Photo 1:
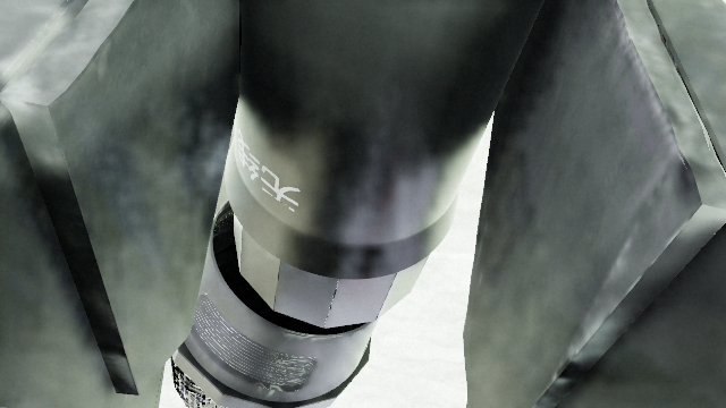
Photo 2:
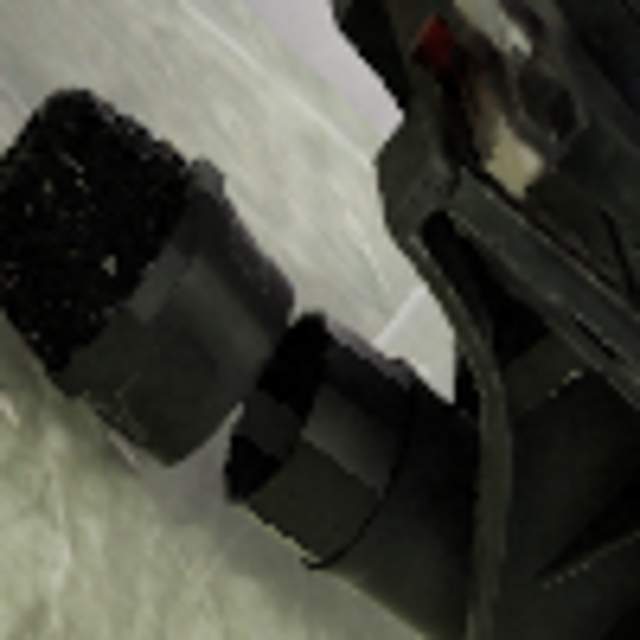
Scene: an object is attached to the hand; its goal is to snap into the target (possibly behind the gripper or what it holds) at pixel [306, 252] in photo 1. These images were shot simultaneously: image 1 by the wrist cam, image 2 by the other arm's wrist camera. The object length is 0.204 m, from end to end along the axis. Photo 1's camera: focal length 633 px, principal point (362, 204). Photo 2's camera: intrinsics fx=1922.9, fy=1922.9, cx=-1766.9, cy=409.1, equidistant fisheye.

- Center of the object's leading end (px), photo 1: (329, 241)
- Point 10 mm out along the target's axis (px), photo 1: (321, 224)
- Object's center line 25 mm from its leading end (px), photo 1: (347, 162)
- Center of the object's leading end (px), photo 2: (274, 406)
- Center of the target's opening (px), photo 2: (227, 375)
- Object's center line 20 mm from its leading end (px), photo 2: (352, 461)
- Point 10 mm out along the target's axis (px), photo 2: (263, 414)
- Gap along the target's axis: 9.9 mm
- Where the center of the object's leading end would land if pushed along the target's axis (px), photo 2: (238, 368)
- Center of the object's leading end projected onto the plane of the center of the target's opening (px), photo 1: (313, 269)
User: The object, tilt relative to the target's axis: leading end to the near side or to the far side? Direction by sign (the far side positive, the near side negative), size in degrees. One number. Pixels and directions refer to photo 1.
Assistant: 11
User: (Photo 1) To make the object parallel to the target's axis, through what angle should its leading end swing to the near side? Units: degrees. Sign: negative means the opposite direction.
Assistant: 11
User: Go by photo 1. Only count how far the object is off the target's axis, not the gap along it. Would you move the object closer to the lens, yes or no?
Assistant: No
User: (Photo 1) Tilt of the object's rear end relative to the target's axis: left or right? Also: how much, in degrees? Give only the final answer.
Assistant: 10 deg left
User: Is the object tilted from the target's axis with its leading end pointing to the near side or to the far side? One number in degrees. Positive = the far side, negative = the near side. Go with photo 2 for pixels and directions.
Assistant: -8
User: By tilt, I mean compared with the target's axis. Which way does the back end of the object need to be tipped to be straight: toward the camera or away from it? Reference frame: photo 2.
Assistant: The back end needs to be tipped toward the camera.
